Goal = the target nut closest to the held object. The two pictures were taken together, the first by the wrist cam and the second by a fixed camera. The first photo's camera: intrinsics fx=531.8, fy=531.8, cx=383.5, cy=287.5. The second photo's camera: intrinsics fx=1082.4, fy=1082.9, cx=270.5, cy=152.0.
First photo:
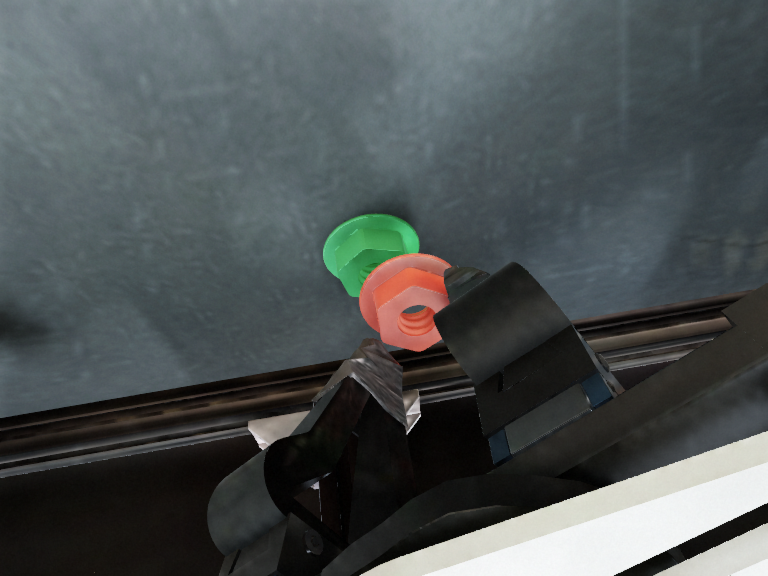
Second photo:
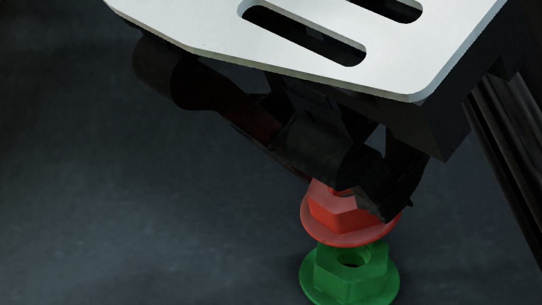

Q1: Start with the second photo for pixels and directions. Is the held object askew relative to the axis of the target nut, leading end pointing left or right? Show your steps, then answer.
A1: Leading end at [351, 209]
10 mm back along its center line: [347, 188]
If it were straight, that would be at [354, 187]
The difference has a component of 6.6 px left
At about 3.06 px/mm, that's 6.6 / 3.06 = 2.2 mm
Its rear end leans asin(2.2 / 10) = 13° that way, so its leading end points right
So: Right
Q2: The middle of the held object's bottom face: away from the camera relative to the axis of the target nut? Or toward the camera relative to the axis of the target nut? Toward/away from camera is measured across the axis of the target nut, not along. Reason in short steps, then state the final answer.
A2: The second photo: leading end at [351, 209], target nut at [352, 253]
The first photo: leading end at [411, 296], target nut at [376, 275]
Let g be the gap along the axis, d the offset away from the second photo's camera, and s the offset to the right in the second photo
s ≈ -2.1 mm
In the second photo it looks 14.5 mm out along the axis: 0.69 g + 0.72 d = 14.5
In the first photo it looks 10.1 mm across the axis (right is positive): 0.94 d - 0.33 s = 10.1
Solving: g = 10.6 mm, d = 10.0 mm
So: Away
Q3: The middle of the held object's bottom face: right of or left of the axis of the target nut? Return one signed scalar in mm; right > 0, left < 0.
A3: -2.1
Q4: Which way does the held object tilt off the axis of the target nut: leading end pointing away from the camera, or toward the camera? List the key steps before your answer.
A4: Leading end at [351, 209]
10 mm back along its center line: [347, 188]
If it were straight, that would be at [354, 187]
The difference has a component of 1.9 px toward the camera
At about 2.07 px/mm, that's 1.9 / 2.07 = 0.9 mm
Its rear end leans asin(0.9 / 10) = 5° that way, so its leading end points away from the camera
So: Away
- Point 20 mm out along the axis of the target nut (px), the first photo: [384, 322]
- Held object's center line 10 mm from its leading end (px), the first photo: [415, 315]
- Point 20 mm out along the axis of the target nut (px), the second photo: [357, 210]
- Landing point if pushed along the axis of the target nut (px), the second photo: [348, 231]
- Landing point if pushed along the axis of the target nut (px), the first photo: [405, 273]
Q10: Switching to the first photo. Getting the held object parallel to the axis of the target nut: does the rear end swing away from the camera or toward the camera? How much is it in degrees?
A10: 14 degrees away
